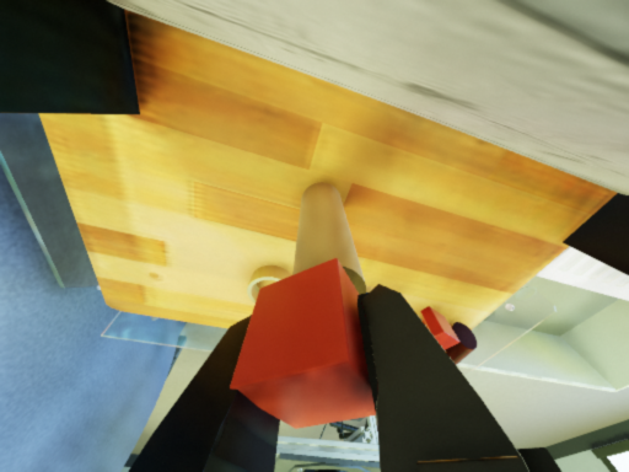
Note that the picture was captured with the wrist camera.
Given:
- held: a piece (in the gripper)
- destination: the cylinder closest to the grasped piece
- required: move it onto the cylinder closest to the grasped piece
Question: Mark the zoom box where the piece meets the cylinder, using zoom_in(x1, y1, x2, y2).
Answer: zoom_in(190, 230, 410, 450)
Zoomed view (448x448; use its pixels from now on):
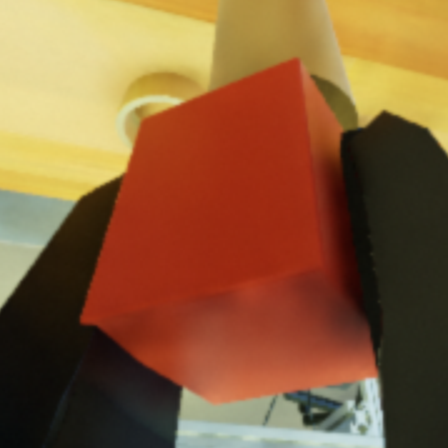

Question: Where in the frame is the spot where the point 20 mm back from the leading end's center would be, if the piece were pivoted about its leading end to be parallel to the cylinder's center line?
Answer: (260, 259)

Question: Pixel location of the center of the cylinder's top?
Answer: (281, 129)

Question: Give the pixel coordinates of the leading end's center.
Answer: (257, 142)

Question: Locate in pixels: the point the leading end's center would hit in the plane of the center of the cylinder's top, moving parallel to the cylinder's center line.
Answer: (257, 120)

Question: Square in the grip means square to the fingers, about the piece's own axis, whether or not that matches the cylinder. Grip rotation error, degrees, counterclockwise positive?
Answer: +10°

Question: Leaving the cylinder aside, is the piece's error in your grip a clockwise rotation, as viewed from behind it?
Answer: No

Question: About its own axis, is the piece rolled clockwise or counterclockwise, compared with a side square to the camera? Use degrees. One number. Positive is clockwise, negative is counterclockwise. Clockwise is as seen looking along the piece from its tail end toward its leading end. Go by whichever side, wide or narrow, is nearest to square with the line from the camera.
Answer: -28

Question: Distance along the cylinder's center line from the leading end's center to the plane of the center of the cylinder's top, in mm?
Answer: 5.0 mm

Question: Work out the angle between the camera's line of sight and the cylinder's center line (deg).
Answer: 48°

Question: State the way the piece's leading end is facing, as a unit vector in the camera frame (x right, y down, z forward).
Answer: [0.01, -0.55, 0.84]

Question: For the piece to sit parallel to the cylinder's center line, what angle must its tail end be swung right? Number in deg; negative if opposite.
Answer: 1

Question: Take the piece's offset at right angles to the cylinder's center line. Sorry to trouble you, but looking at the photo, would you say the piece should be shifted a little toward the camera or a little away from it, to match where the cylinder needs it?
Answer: away

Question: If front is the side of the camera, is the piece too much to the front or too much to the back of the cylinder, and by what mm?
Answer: Too much to the front, 2.8 mm.
